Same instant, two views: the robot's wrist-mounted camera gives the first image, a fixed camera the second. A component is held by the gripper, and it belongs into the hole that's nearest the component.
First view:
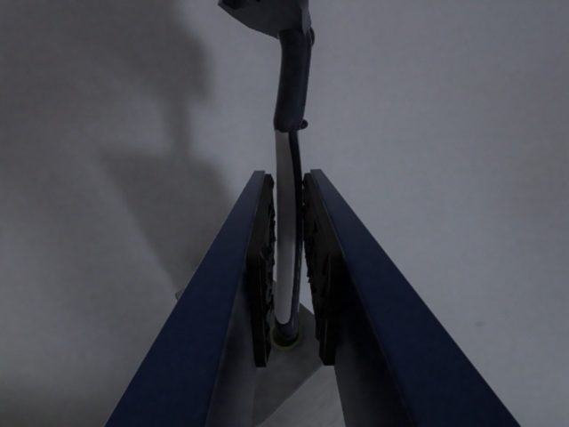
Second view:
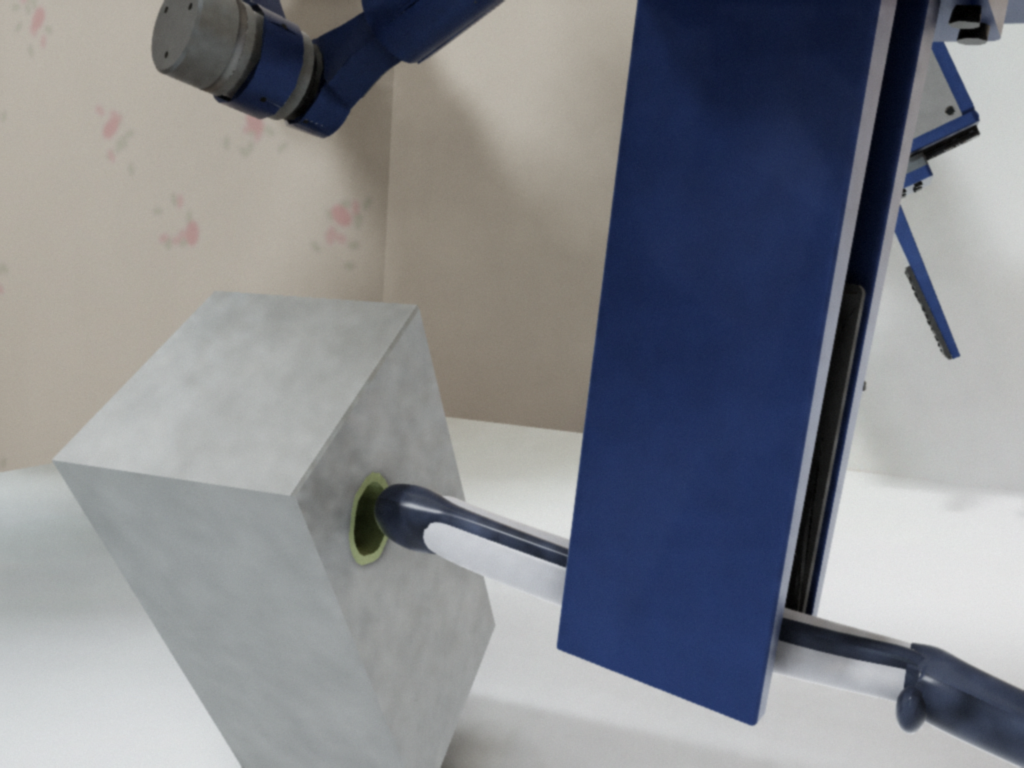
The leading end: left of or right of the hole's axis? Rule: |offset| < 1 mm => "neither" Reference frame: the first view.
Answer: neither

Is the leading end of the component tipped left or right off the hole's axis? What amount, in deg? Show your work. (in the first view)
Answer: Leading end at (286, 332)
50 mm back along its center line: (287, 224)
If it were straight, that would be at (248, 233)
The difference has a component of 39.7 px right
At about 3.03 px/mm, that's 39.7 / 3.03 = 13.1 mm
Its back end leans asin(13.1 / 50) = 15° that way, so its leading end points left
Answer: left, 15°

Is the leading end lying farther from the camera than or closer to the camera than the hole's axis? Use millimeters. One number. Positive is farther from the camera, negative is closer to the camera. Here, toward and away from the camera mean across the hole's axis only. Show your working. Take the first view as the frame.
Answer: The first view: leading end at (286, 332), hole at (285, 333)
The second view: leading end at (388, 509), hole at (371, 519)
Let g be the gap along the axis, d the offset away from the first view's camera, and s the offset to the right in the first view
s ≈ 0.7 mm
In the first view it looks 0.1 mm out along the axis: 0.63 g + 0.77 d = 0.1
In the second view it looks 2.3 mm out along the axis: 0.9 g + 0.24 d - 0.37 s = 2.3
Solving: g = 3.6 mm, d = -2.8 mm
Answer: -2.8
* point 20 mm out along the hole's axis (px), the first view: (272, 300)
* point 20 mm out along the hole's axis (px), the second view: (483, 536)
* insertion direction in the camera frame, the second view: [-0.94, -0.09, 0.32]
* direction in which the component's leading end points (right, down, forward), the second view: [-0.82, -0.17, 0.54]
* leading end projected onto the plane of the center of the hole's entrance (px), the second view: (368, 506)
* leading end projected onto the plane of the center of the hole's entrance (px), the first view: (289, 338)

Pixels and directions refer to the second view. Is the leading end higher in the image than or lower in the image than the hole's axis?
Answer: higher

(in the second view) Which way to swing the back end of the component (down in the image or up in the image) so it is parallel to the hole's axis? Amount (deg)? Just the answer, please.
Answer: up, 7°

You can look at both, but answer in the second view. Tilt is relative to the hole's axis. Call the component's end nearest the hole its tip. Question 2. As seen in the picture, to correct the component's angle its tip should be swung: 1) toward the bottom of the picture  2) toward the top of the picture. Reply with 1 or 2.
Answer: 1
